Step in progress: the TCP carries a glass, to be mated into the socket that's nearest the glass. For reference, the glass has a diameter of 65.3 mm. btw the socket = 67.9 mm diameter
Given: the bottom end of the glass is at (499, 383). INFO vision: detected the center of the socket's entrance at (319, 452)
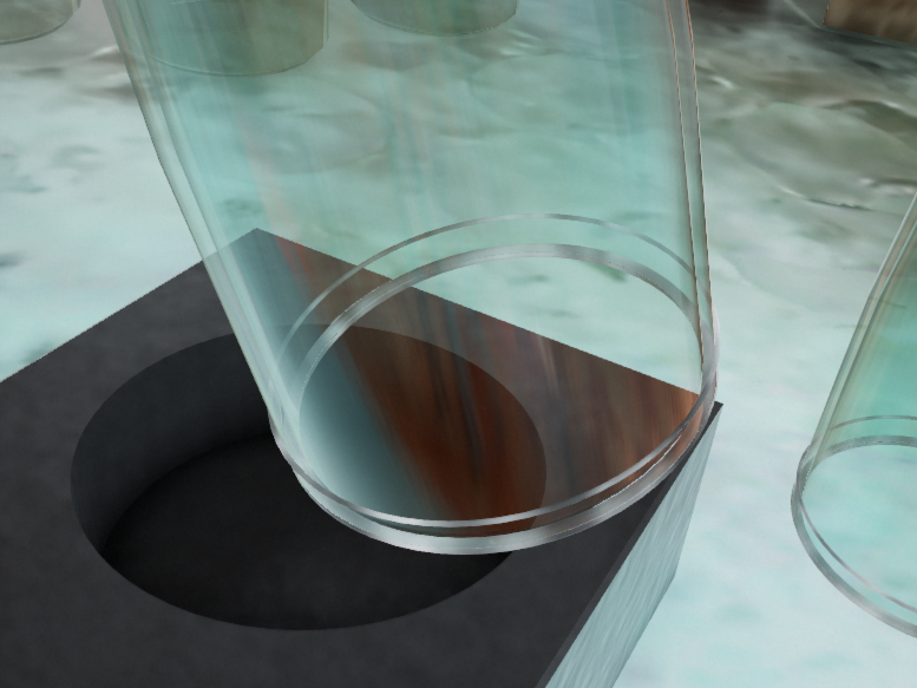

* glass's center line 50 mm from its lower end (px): (421, 68)
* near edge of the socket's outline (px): (293, 630)
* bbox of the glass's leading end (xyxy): [286, 251, 718, 557]
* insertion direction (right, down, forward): [-0.12, 0.77, 0.63]
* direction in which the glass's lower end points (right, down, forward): [0.14, 0.69, 0.71]
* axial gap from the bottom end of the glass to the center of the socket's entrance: 11.2 mm
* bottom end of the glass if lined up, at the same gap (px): (317, 392)
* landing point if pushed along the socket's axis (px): (492, 441)
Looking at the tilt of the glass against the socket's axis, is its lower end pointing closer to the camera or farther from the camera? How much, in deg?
farther, 6°
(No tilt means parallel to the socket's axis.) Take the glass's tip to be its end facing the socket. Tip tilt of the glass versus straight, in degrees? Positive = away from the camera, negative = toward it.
+6°
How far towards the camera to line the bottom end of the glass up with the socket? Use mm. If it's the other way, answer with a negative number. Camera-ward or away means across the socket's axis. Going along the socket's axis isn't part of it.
4.4
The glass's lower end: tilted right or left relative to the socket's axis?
right
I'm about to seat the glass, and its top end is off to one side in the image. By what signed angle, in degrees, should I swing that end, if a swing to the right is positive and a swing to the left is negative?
16°
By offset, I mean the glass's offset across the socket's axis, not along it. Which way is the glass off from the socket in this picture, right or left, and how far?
Right, 25.9 mm
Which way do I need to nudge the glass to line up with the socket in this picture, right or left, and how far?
Left, 25.9 mm
